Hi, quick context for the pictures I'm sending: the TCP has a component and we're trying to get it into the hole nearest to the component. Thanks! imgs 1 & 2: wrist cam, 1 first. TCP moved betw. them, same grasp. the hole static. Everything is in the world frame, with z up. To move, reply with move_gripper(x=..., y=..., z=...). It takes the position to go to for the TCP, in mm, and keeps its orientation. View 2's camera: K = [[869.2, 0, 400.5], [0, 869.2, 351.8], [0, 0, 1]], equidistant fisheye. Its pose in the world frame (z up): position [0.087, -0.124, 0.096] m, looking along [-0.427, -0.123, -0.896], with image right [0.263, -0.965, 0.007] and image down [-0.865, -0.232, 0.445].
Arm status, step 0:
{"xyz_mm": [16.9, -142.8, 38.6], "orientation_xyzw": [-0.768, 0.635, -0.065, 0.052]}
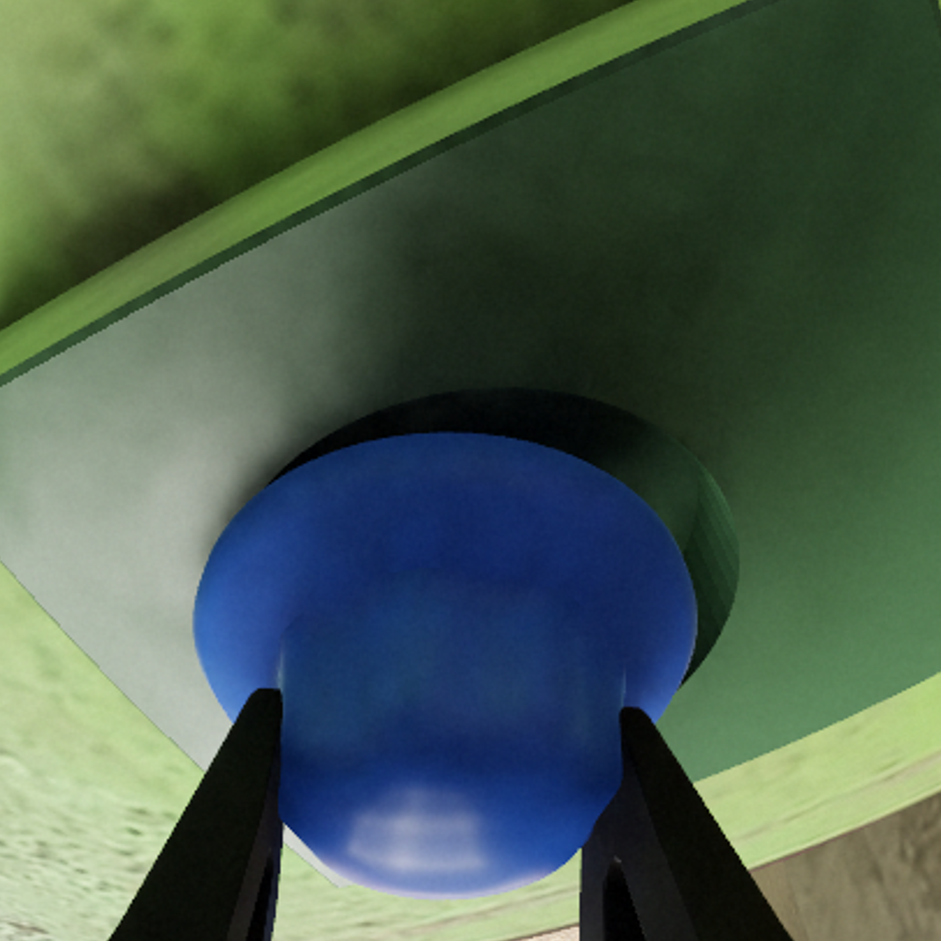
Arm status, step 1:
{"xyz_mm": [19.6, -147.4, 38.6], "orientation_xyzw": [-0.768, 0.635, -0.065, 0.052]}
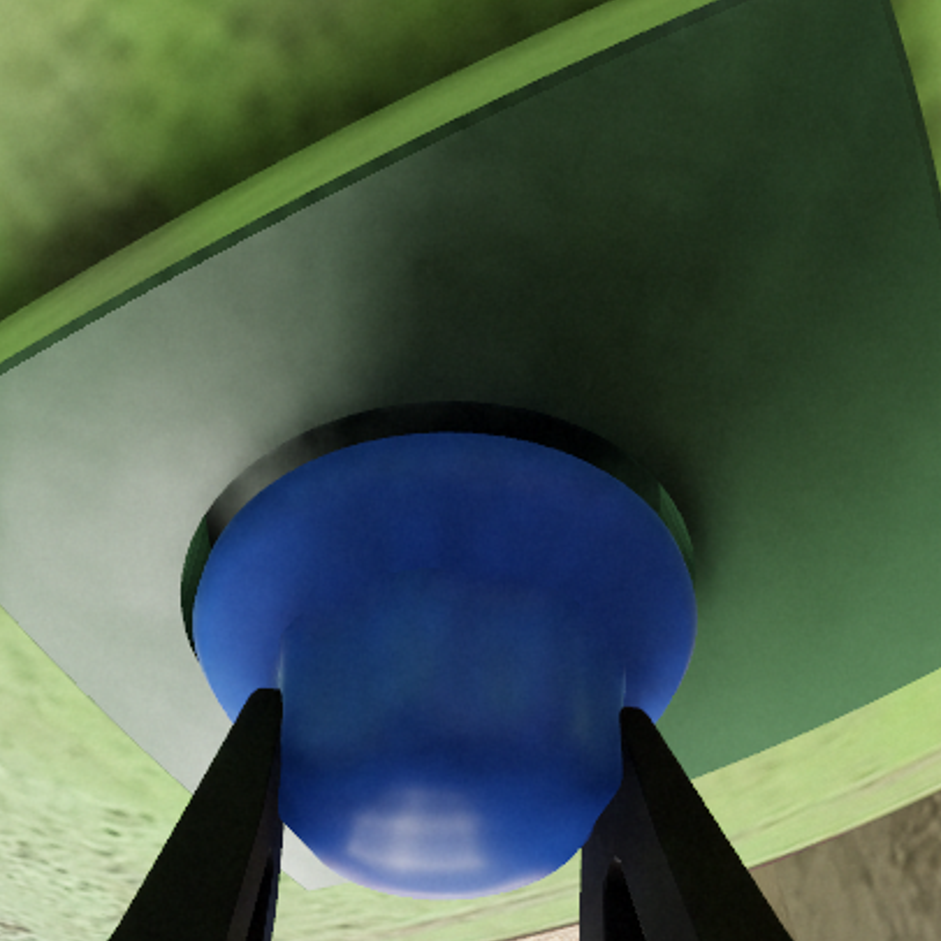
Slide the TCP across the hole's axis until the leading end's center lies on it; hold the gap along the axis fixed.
move_gripper(x=19.3, y=-147.1, z=38.6)

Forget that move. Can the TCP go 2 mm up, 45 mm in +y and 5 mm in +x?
move_gripper(x=24.6, y=-102.4, z=40.6)
